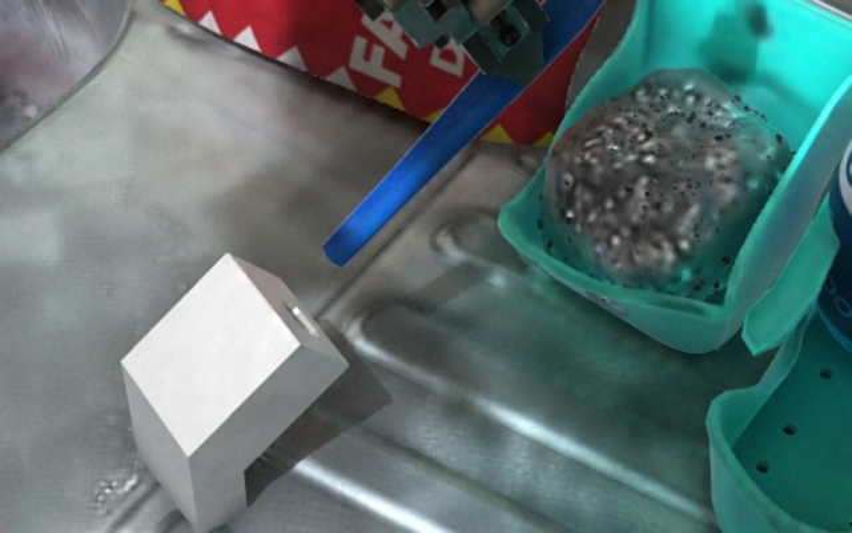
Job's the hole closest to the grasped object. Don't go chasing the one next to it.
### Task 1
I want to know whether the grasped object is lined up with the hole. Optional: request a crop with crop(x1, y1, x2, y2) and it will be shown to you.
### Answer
crop(240, 170, 450, 380)
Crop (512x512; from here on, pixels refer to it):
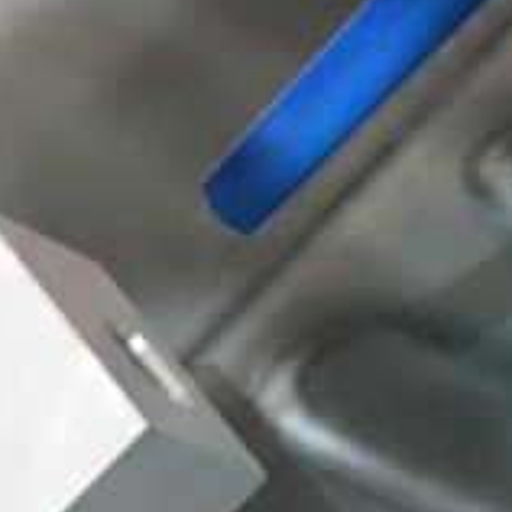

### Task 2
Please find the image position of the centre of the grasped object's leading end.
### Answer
(220, 217)

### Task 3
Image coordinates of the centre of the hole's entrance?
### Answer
(143, 357)

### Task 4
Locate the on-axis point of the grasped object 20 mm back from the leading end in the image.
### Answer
(338, 91)

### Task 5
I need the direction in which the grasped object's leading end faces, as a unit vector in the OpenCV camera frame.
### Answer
[-0.68, 0.70, 0.23]

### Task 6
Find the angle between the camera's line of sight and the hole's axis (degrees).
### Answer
77.8

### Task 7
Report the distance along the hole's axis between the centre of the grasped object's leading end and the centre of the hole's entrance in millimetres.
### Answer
17.2 mm

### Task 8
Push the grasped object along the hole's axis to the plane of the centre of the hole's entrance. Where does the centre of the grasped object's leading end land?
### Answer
(115, 323)

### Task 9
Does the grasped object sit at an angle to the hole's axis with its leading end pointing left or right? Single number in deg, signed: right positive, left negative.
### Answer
1.3

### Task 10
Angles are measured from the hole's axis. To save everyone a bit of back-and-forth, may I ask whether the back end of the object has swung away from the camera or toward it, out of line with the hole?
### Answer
Toward

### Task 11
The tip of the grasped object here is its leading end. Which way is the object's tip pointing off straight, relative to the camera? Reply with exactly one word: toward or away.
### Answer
away
